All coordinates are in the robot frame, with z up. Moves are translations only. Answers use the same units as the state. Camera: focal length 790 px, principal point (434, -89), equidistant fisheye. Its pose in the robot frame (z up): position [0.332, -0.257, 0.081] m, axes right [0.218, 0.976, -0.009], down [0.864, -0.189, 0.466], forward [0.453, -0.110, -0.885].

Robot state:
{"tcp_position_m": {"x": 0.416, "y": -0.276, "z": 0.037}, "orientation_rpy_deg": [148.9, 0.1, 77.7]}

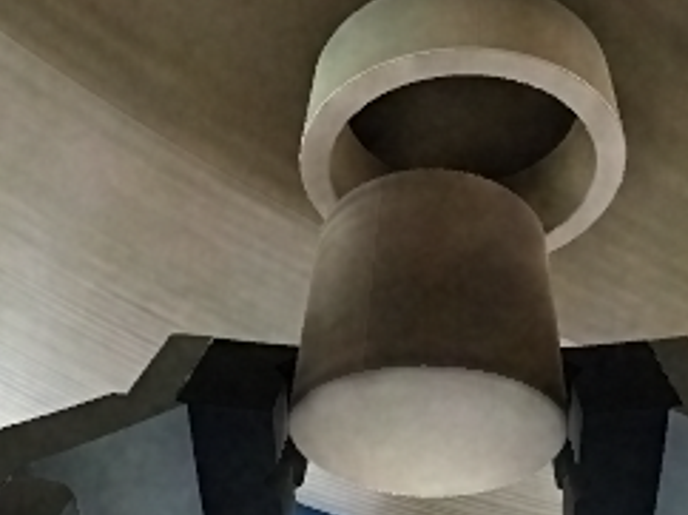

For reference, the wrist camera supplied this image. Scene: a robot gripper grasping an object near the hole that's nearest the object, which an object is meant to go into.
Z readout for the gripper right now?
0.037
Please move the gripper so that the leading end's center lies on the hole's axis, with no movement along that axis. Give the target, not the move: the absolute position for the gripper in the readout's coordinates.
{"x": 0.406, "y": -0.270, "z": 0.037}
